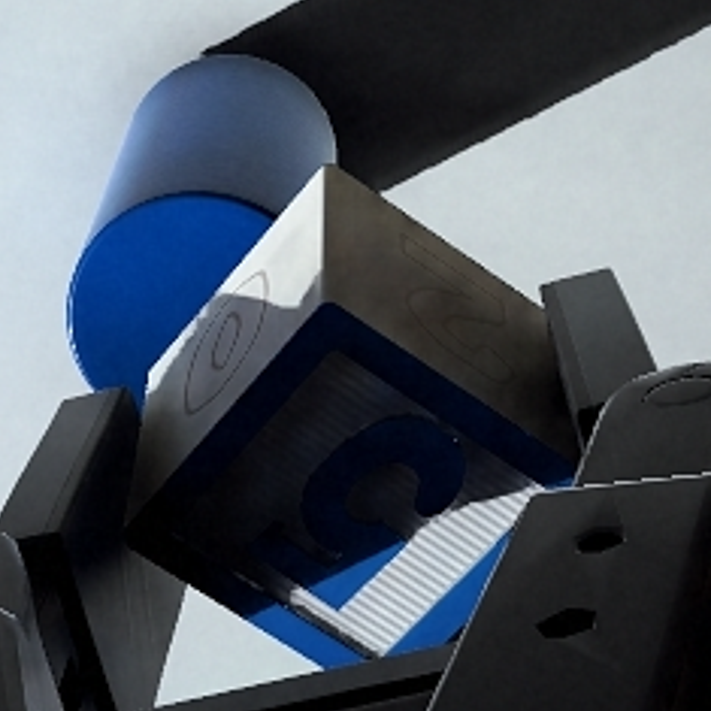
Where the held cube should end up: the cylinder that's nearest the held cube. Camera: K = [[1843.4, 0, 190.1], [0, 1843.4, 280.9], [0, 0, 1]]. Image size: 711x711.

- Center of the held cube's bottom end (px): (352, 349)
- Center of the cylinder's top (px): (199, 323)
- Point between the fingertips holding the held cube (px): (359, 424)
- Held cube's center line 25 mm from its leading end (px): (357, 484)
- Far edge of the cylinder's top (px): (193, 446)
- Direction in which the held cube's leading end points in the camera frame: [0.06, -0.44, 0.90]
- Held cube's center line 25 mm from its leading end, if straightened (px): (356, 461)
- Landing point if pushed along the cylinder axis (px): (350, 294)
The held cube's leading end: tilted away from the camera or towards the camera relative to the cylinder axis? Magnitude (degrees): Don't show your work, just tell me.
Towards, 5°
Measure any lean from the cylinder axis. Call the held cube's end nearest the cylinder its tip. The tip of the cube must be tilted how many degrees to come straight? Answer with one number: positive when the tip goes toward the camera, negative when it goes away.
-5°
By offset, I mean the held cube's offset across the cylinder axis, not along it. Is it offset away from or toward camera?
Toward
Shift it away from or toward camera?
Away
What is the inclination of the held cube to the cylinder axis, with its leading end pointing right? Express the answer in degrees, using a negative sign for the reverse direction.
-1
